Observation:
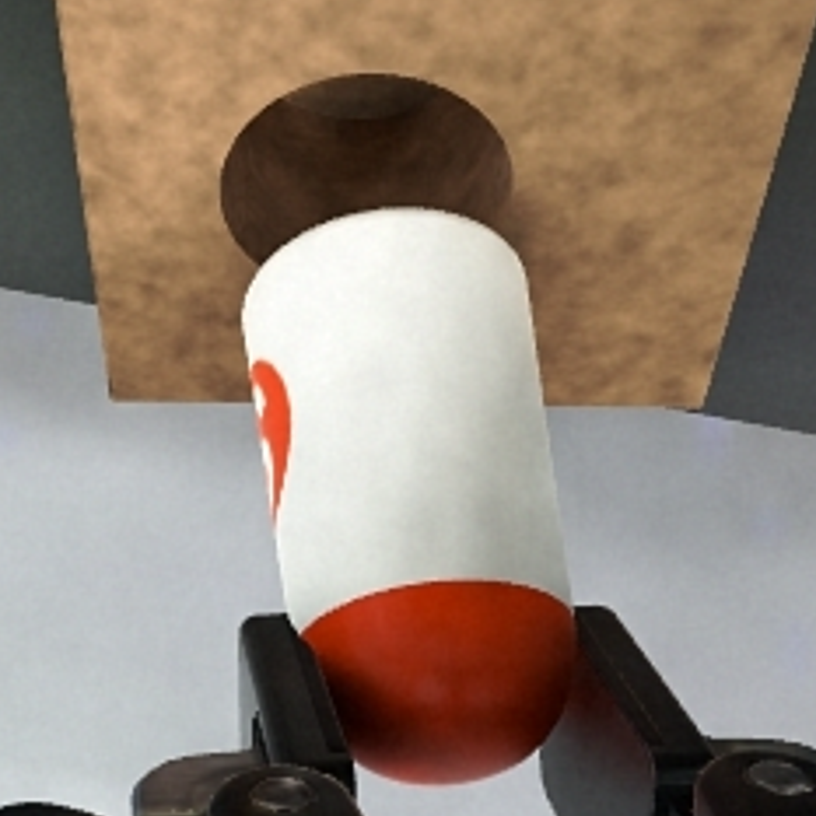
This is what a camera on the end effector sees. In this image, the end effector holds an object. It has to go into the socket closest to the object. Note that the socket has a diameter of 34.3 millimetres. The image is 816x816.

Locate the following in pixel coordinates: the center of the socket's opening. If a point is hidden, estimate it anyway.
x=364, y=194
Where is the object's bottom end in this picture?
x=380, y=288
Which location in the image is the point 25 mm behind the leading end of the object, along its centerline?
x=406, y=467
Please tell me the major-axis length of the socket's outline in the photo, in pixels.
294
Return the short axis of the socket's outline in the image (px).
224
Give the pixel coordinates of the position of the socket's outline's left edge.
x=219, y=199
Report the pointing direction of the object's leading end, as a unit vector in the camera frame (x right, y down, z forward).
[-0.04, -0.85, 0.52]
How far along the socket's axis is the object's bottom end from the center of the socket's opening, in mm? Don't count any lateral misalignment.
6.8 mm
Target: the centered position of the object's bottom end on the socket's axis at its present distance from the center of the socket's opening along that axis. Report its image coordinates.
x=365, y=232
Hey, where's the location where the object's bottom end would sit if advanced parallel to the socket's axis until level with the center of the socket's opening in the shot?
x=379, y=250
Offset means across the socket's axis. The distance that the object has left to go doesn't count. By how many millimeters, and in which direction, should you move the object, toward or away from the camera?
9.0 mm toward the camera
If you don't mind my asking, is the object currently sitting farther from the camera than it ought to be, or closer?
farther
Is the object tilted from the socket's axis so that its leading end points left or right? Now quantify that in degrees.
6° left
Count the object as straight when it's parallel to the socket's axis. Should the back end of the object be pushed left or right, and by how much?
Left, 6°
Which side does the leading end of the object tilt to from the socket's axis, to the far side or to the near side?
near side
